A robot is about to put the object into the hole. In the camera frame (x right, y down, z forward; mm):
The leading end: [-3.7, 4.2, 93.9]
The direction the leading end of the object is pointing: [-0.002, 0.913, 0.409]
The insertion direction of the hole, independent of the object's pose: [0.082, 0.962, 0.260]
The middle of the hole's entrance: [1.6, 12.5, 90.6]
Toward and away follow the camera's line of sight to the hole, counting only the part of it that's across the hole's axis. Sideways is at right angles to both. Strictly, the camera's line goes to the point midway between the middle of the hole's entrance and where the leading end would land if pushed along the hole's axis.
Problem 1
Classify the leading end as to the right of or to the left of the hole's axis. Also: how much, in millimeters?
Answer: 4.4 mm left
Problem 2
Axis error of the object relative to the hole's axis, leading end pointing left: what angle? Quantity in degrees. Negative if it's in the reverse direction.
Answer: 4
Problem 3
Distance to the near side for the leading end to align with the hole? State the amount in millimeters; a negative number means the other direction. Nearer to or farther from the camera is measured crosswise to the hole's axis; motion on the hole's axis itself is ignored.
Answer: 5.6
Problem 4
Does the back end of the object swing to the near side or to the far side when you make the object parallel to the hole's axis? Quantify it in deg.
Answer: 9° to the far side
